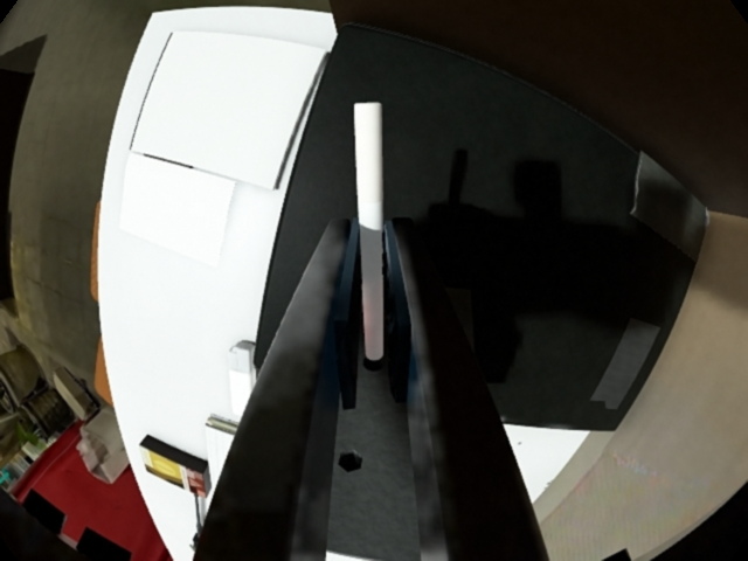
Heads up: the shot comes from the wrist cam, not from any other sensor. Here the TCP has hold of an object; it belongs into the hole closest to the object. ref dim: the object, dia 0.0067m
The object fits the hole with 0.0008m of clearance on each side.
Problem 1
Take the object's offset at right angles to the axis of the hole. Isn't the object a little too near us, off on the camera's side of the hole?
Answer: No
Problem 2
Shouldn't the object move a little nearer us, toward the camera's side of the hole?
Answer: Yes
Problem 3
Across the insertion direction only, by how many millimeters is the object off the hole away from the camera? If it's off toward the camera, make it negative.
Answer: +2.2 mm
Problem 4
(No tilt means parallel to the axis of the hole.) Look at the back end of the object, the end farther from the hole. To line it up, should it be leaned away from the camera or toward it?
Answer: Toward it
